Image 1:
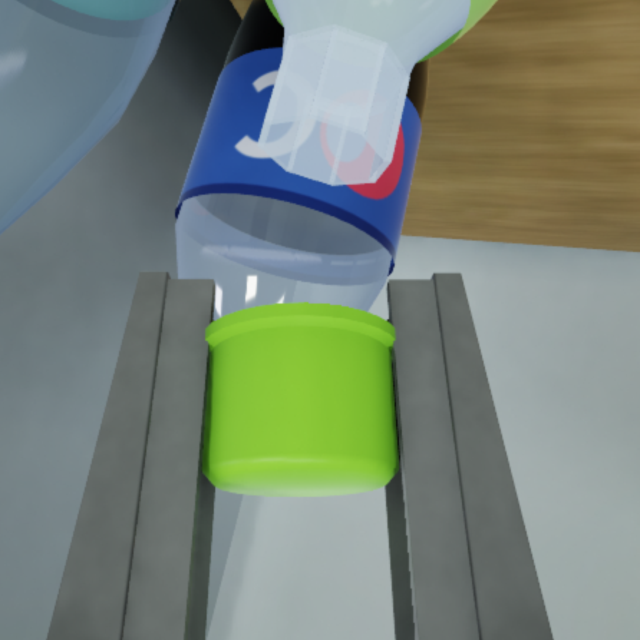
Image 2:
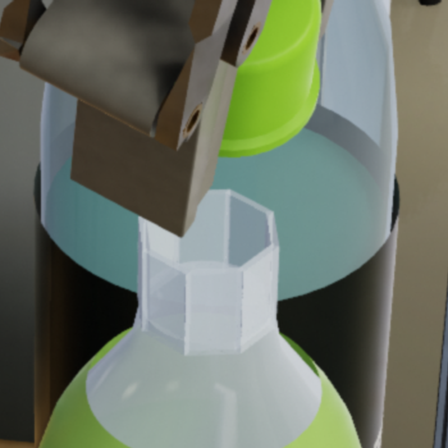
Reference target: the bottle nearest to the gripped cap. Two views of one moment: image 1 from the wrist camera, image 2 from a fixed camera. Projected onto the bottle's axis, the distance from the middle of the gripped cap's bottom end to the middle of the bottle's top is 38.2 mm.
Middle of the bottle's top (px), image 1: (322, 153)
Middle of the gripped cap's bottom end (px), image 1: (300, 343)
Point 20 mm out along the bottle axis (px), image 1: (298, 247)
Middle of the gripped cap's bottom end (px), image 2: (225, 82)
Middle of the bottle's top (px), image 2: (208, 230)
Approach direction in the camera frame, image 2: [-0.02, 0.78, 0.63]
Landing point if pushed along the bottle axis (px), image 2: (219, 252)
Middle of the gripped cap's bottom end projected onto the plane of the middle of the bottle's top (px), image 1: (348, 146)
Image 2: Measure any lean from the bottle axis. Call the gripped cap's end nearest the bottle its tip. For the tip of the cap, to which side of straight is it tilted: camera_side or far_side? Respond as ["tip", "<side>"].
["tip", "far_side"]
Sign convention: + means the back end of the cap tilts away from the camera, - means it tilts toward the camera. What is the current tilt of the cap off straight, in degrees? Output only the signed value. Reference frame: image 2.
-17
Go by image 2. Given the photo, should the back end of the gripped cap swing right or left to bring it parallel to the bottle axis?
Left
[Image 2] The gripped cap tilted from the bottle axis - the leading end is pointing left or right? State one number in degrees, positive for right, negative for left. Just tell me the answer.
-3
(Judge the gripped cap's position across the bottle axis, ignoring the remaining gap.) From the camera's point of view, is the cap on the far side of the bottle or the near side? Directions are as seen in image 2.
The near side
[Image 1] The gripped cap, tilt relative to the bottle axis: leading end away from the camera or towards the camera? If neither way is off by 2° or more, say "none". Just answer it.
Away
